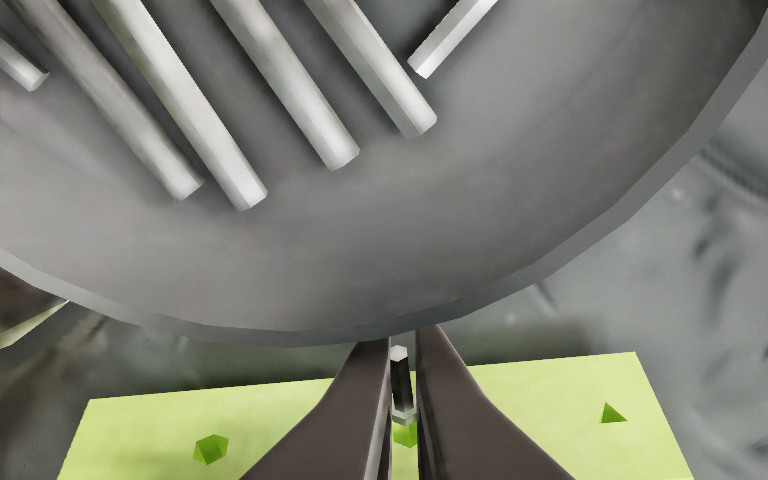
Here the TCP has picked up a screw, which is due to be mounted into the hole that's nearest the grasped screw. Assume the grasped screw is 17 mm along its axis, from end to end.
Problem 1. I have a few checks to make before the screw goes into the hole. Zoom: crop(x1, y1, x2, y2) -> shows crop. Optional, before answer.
crop(310, 290, 500, 480)
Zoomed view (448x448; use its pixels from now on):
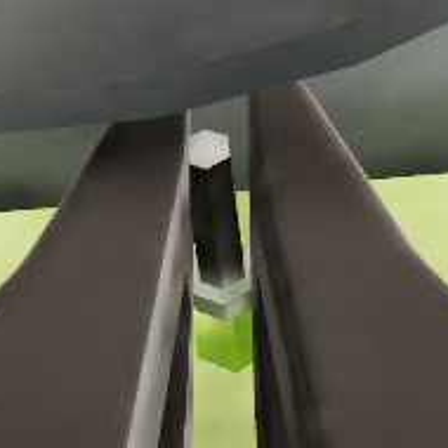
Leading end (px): [225, 293]
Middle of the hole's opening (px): [233, 335]
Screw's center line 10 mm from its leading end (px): [213, 209]
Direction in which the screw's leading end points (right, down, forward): [0.11, 0.79, 0.60]

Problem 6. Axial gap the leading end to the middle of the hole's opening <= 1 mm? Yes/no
No
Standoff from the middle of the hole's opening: 10 mm
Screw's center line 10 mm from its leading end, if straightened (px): [216, 210]
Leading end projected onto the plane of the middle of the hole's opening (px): [233, 367]

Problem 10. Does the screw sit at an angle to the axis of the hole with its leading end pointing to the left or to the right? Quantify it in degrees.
1° right

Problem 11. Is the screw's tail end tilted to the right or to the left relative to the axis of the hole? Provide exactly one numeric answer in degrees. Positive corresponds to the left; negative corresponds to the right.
1

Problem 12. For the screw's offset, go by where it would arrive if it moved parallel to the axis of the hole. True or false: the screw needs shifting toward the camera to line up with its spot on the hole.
False

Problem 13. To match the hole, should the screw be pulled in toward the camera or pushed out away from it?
Pushed out
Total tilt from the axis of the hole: 1°
